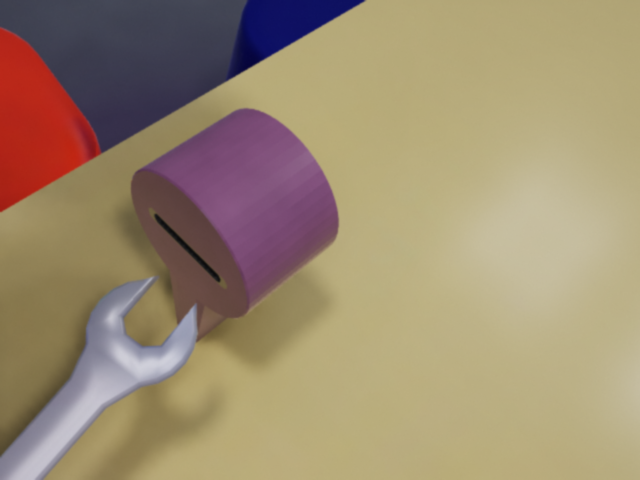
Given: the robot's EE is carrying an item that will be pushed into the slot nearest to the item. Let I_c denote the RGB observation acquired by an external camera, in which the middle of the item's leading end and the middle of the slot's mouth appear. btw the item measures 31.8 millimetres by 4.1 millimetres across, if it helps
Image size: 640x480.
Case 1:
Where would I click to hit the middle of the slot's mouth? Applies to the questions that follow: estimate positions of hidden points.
(186, 247)
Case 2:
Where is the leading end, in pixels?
(178, 289)
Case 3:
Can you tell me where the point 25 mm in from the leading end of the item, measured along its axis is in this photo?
(120, 355)
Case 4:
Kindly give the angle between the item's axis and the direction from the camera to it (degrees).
81
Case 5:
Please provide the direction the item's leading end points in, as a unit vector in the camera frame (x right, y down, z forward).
[0.60, -0.73, 0.34]
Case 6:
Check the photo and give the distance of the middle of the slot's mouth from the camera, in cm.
23.3 cm
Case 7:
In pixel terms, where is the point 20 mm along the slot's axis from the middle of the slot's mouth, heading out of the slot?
(136, 282)
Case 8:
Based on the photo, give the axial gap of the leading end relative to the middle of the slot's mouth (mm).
15.4
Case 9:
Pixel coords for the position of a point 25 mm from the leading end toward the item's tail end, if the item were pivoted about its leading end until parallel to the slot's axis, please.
(108, 341)
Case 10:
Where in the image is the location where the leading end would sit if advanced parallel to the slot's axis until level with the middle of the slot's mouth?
(217, 260)
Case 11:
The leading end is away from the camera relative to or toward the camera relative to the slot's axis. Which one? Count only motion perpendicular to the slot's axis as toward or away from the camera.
toward
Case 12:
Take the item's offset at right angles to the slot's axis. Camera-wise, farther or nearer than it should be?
Nearer
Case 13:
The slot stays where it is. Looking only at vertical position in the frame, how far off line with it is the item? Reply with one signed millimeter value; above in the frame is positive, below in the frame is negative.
-9.1 mm
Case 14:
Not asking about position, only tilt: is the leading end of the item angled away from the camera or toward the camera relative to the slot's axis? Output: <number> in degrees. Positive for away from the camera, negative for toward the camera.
-8
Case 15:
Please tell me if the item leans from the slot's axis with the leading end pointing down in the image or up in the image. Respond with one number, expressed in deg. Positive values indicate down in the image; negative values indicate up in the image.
-12
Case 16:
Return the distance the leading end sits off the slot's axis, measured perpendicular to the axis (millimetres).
17.6
